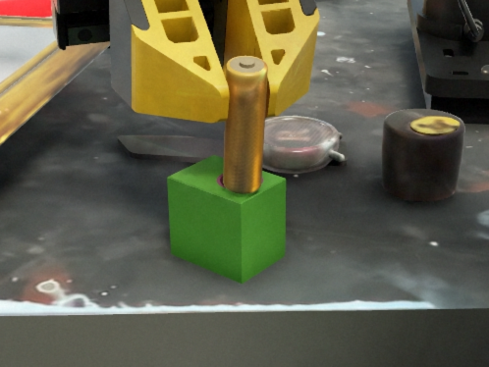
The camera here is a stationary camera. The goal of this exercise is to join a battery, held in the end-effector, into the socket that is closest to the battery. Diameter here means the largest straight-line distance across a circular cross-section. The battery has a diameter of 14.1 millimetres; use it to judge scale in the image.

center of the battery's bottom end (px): (242, 183)
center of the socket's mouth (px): (239, 180)
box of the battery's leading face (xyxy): [223, 173, 261, 195]
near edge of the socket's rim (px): (240, 188)
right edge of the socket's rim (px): (260, 179)
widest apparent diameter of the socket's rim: 40 px
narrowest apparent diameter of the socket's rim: 17 px
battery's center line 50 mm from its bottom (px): (247, 62)
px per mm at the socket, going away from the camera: 1.1
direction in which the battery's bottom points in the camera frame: [-0.05, 0.80, 0.60]
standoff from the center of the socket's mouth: 2.0 mm
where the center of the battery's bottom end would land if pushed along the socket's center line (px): (242, 188)
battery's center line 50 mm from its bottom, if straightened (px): (240, 52)
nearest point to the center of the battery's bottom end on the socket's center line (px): (239, 175)
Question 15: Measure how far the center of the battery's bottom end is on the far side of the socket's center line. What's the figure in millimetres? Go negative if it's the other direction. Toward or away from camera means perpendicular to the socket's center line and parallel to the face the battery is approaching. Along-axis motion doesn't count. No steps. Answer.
-7.7
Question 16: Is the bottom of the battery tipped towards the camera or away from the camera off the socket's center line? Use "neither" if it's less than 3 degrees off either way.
away
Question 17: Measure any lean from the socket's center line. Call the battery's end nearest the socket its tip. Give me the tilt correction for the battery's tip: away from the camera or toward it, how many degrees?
Toward the camera, 9.7°
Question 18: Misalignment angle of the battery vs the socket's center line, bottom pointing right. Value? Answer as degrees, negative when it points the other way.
-2.4
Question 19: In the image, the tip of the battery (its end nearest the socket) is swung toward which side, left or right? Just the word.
left
